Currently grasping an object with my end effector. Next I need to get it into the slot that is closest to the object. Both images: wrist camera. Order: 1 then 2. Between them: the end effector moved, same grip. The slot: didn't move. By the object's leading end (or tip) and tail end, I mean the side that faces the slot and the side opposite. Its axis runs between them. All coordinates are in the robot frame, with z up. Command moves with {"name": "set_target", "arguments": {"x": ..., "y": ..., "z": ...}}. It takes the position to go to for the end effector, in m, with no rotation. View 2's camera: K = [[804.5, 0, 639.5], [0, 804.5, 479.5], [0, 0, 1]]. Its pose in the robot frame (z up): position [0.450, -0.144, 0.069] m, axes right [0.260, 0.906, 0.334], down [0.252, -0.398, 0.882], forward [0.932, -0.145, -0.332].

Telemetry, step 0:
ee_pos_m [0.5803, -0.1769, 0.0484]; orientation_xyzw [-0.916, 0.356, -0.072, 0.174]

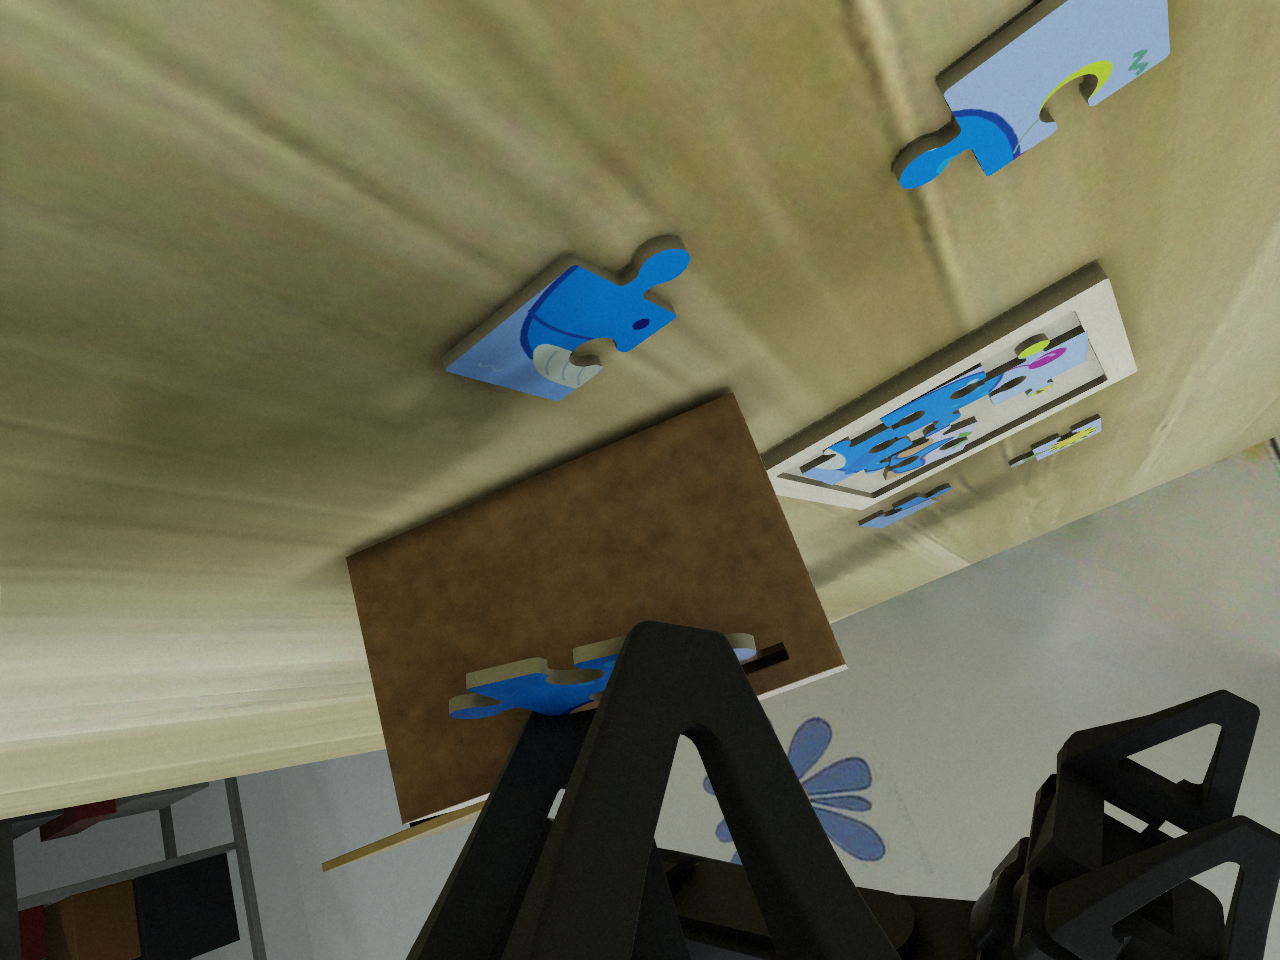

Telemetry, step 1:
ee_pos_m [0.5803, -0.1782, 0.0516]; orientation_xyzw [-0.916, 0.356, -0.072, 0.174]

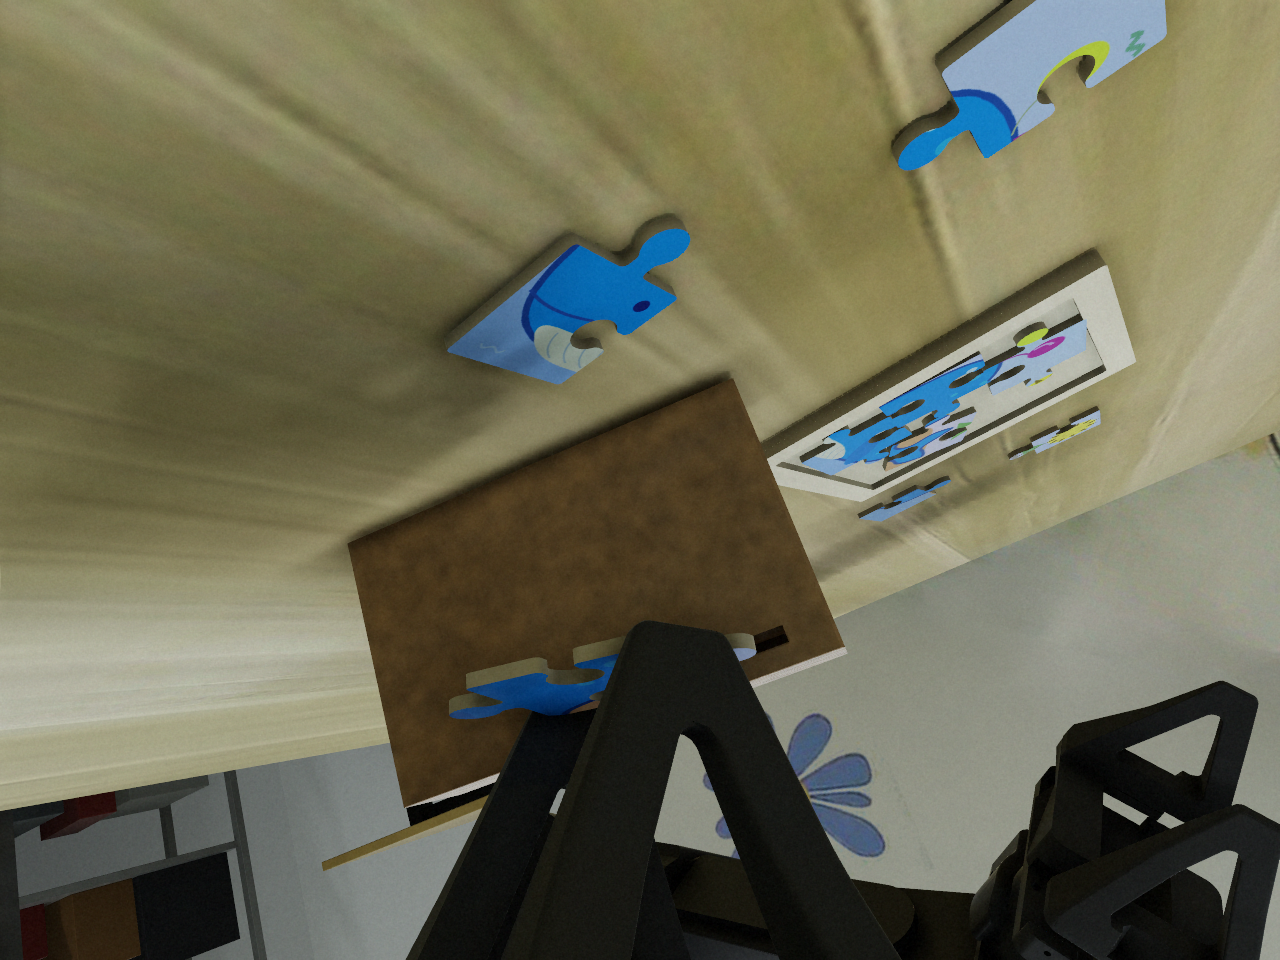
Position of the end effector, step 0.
[0.5803, -0.1769, 0.0484]
